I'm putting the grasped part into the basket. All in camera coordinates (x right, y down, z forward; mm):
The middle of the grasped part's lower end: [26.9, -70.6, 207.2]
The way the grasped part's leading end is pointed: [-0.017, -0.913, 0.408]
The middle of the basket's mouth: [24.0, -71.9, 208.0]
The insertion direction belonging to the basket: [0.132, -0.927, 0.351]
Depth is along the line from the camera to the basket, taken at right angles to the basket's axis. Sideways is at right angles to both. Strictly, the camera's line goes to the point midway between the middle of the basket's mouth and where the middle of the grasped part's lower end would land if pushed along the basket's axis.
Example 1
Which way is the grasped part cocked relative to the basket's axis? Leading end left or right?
left
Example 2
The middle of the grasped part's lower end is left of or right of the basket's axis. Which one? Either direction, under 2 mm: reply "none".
right
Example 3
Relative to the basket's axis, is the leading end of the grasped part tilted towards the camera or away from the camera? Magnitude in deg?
away, 3.1°
